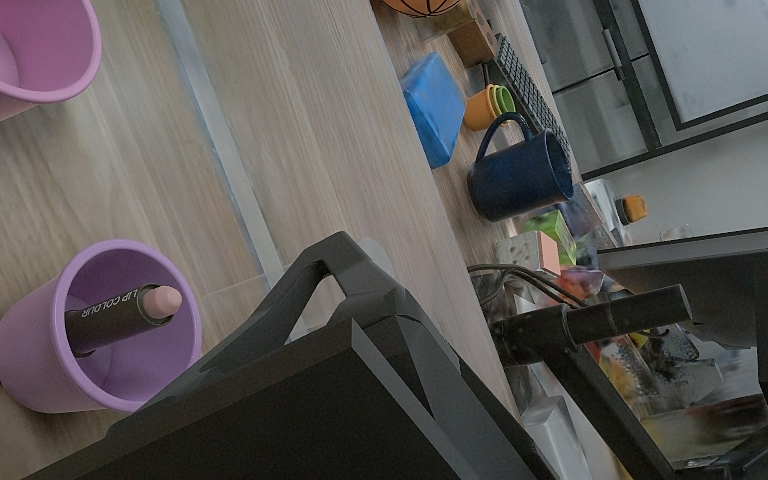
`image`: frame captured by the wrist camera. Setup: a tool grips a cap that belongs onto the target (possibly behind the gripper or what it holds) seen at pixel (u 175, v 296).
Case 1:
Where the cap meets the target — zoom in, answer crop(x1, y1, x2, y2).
crop(120, 260, 290, 430)
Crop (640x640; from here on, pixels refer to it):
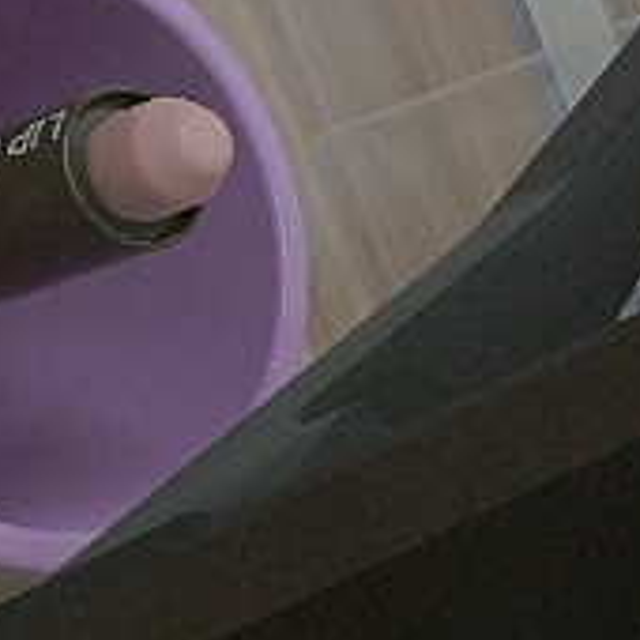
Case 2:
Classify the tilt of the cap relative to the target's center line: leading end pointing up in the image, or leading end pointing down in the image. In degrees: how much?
1 degree down
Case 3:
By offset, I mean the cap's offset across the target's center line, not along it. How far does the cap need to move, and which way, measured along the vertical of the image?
12.7 mm toward the top
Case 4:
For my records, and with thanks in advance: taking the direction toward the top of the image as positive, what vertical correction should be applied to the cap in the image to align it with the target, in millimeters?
+12.7 mm
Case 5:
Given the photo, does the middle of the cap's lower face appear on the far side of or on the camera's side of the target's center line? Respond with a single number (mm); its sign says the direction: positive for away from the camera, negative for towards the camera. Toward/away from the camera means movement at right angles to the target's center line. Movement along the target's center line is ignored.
-7.6
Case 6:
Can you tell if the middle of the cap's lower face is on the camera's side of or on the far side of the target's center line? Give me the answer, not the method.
camera's side
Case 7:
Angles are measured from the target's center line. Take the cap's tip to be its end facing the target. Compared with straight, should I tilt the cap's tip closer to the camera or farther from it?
Farther from the camera.
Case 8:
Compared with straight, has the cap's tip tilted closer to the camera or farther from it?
Closer to the camera.
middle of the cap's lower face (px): (373, 239)
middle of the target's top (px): (209, 139)
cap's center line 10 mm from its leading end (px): (464, 209)
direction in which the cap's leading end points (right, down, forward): [-0.84, 0.30, 0.45]
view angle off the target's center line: 44 degrees
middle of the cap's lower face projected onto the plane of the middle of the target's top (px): (192, 297)
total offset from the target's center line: 14.8 mm
